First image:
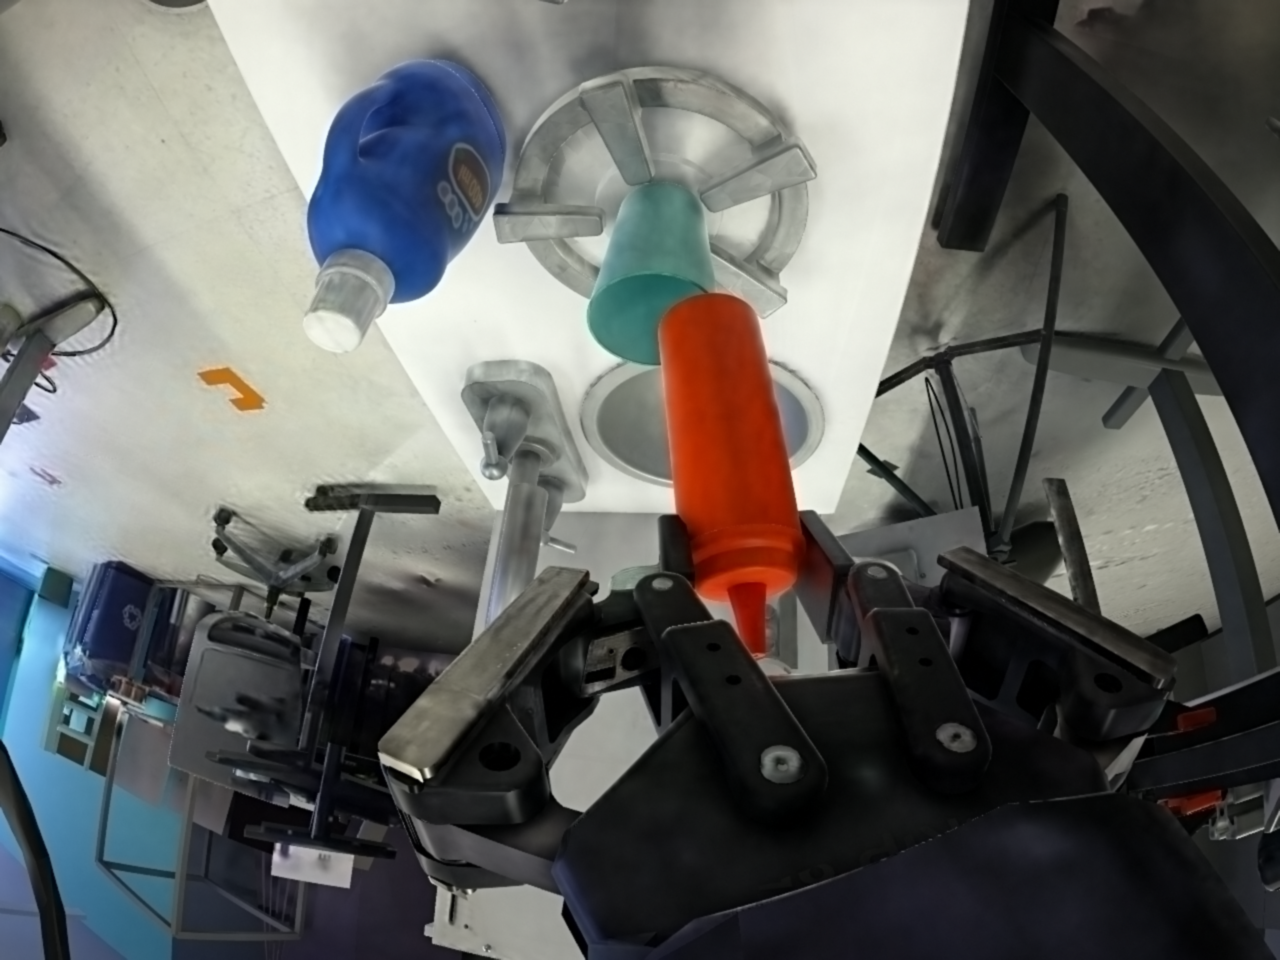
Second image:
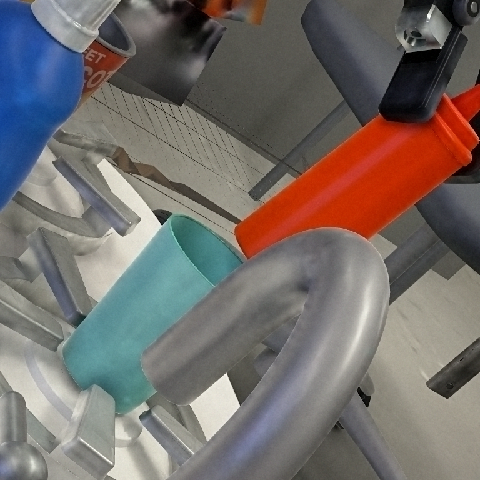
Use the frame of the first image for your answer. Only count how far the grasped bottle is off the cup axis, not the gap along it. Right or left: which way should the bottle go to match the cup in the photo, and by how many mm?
Left, 19.2 mm

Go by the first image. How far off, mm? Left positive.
-19.2 mm

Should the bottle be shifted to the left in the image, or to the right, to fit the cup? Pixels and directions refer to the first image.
It should be shifted to the left.

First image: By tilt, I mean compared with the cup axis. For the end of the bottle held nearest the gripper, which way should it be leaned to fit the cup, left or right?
left

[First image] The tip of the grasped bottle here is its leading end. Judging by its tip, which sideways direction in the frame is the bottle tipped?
Left

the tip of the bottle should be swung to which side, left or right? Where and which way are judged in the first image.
right

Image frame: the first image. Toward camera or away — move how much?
5.9 mm away from the camera.

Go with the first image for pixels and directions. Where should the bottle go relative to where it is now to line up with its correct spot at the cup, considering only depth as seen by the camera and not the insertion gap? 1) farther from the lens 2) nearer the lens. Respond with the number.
1
